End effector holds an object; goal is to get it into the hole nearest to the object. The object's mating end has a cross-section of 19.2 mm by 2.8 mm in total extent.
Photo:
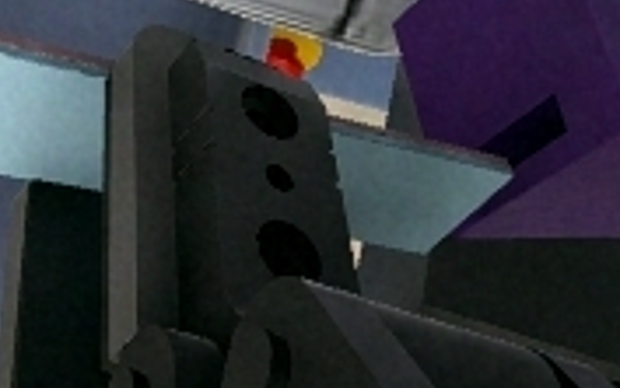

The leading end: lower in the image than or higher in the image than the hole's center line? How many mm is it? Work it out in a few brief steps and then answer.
Leading end at (464, 207), hole at (510, 146)
Gap along the axis ≈ 5.3 mm
Pushed straight in, it lands at (496, 207)
Its miss has a component of 60.9 px toward the bottom of the picture
Scale that way ≈ 7.59 px/mm
Offset = 60.9 / 7.59 = 8.0 mm
=> 8.0 mm lower

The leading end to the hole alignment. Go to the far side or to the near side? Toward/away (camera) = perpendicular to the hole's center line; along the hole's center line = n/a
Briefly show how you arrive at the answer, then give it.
Leading end at (464, 207), hole at (510, 146)
Gap along the axis ≈ 5.3 mm
Pushed straight in, it lands at (496, 207)
Its miss has a component of 16.5 px to the far side
Scale that way ≈ 4.89 px/mm
Offset = 16.5 / 4.89 = 3.4 mm
=> Near side

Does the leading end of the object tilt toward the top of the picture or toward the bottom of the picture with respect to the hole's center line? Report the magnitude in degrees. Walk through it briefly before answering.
Leading end at (464, 207)
50 mm back along its center line: (133, 136)
If it were straight, that would be at (111, 208)
The difference has a component of 72.8 px toward the top of the picture
At about 8.8 px/mm, that's 72.8 / 8.8 = 8.3 mm
Its back end leans asin(8.3 / 50) = 10° that way, so its leading end points toward the bottom of the picture
=> 10 degrees down

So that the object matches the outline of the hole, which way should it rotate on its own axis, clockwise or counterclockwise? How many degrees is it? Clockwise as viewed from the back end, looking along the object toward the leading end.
12 degrees clockwise

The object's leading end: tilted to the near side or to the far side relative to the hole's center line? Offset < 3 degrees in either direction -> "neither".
Far side

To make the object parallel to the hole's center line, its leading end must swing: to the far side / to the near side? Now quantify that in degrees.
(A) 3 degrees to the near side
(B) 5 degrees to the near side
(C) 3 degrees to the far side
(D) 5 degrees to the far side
B

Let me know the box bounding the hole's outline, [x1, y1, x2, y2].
[459, 93, 567, 196]

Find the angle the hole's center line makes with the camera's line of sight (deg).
51
